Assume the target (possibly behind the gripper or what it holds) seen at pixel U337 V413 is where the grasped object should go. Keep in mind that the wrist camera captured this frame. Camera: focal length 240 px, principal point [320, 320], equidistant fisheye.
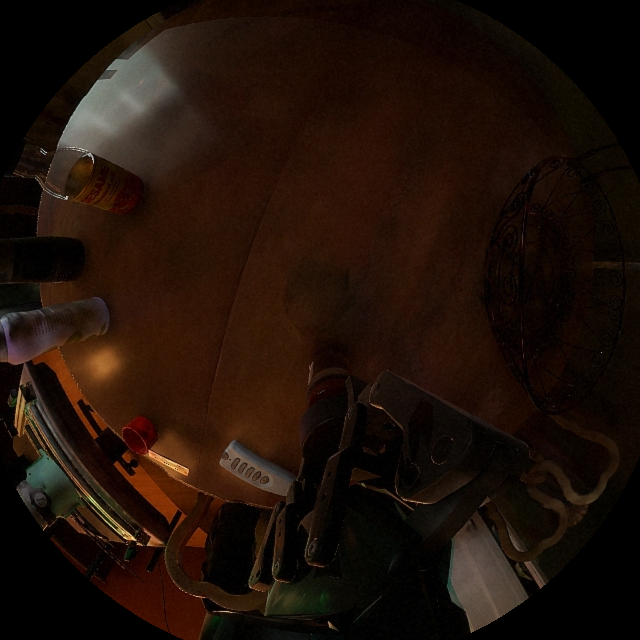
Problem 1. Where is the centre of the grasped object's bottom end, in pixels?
[339, 424]
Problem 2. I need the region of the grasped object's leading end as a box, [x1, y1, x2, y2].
[298, 392, 377, 449]
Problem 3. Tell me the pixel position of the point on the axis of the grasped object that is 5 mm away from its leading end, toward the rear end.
[340, 430]
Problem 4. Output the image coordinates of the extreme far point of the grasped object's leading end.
[342, 449]
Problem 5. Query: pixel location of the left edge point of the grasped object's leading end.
[299, 432]
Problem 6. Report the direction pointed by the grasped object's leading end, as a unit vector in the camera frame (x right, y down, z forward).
[-0.14, -0.32, 0.94]
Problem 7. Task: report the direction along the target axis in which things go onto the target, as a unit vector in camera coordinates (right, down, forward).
[-0.02, -0.16, 0.99]
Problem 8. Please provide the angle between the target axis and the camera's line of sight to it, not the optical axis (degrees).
32
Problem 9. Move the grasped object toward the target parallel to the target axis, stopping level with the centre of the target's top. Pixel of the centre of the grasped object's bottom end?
[337, 413]
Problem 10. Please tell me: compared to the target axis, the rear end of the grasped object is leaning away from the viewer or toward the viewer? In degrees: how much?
10 degrees away
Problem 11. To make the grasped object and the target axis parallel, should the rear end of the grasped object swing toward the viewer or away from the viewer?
toward
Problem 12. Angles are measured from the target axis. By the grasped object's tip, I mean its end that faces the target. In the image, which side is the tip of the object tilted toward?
Left
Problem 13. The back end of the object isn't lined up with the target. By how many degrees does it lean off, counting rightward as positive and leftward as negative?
+6°
